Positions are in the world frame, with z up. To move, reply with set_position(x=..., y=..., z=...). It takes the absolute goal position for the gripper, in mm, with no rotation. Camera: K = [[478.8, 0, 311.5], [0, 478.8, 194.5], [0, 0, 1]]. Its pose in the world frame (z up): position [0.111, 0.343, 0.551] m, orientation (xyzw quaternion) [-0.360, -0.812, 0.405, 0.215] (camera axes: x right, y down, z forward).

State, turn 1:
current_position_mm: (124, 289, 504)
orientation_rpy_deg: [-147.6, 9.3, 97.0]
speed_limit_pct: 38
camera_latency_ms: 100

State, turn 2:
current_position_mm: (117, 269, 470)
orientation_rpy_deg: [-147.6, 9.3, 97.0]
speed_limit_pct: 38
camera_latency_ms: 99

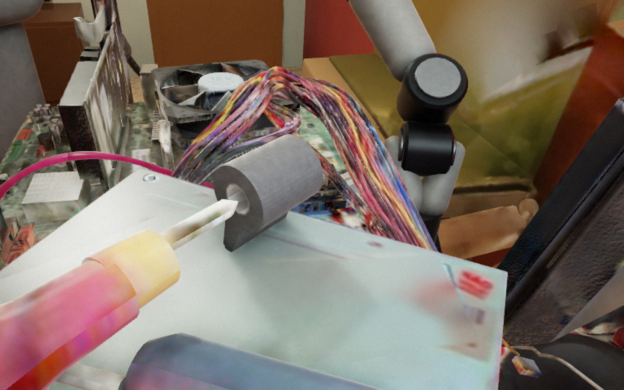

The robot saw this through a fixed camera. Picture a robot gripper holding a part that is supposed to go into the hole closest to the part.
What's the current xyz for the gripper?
(117, 269, 470)
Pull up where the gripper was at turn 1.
(124, 289, 504)
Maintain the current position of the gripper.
set_position(x=117, y=269, z=470)
